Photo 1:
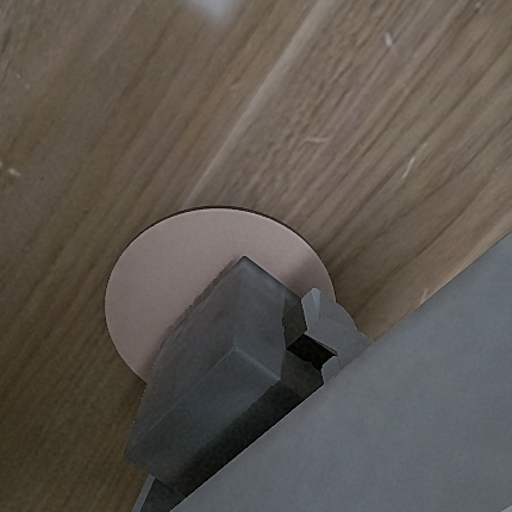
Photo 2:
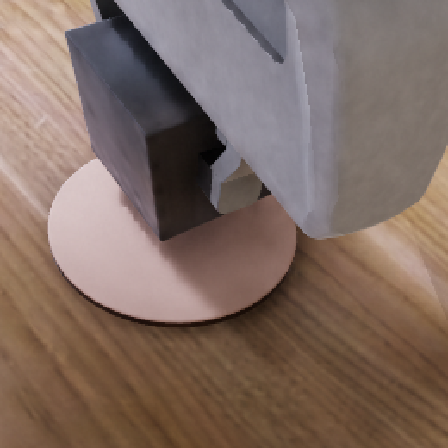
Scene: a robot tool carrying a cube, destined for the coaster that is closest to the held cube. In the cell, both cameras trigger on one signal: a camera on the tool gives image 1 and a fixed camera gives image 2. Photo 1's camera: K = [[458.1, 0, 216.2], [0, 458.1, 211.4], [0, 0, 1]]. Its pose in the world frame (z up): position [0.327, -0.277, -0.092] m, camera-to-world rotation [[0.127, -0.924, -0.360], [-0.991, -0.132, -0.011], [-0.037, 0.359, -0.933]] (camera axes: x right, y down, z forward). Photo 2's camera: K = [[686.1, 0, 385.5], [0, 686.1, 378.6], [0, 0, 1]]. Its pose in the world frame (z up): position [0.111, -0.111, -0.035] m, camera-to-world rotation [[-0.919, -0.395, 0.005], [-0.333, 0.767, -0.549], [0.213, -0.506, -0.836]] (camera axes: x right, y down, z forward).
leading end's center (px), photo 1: (255, 341)
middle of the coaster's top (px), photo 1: (219, 317)
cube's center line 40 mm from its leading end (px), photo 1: (252, 421)
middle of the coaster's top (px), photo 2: (177, 223)
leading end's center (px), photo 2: (188, 170)
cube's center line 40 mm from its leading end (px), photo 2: (182, 89)
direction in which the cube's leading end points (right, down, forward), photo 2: [-0.20, 0.45, 0.87]
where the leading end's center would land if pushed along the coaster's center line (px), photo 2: (189, 199)
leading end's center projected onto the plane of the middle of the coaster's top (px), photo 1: (254, 317)

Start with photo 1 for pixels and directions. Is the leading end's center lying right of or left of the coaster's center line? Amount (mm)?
right, 15 mm

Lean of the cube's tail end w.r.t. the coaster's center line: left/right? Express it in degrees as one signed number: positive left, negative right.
+4

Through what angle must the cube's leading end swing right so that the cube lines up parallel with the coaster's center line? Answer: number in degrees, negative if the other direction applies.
-4

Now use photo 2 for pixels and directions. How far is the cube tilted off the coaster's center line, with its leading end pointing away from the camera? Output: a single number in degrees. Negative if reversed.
+4

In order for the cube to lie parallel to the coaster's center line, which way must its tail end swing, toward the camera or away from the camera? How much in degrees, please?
away, 4°
